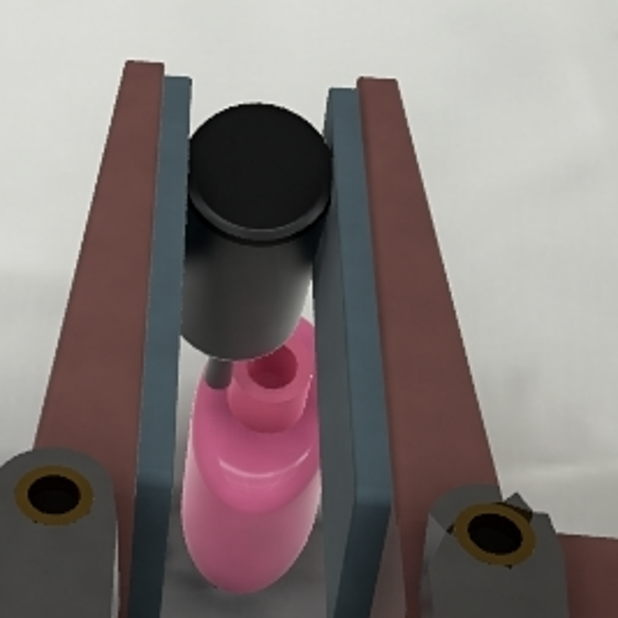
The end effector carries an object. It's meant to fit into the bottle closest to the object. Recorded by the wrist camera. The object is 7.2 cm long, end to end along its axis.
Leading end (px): (218, 376)
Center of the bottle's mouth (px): (271, 365)
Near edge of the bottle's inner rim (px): (268, 389)
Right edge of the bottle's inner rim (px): (297, 369)
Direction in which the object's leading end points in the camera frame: [0.04, 0.43, 0.90]
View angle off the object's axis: 17°
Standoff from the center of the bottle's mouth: 1.0 mm
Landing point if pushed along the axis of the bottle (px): (217, 379)
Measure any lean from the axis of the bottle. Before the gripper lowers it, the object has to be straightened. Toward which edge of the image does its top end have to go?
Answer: Left
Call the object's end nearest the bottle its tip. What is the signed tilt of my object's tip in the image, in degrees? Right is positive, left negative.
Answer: -2°
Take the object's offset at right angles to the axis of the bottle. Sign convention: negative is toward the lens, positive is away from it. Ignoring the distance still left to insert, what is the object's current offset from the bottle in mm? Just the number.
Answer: -3.3
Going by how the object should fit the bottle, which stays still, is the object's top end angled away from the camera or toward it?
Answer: The top end is angled 7 degrees toward the camera.
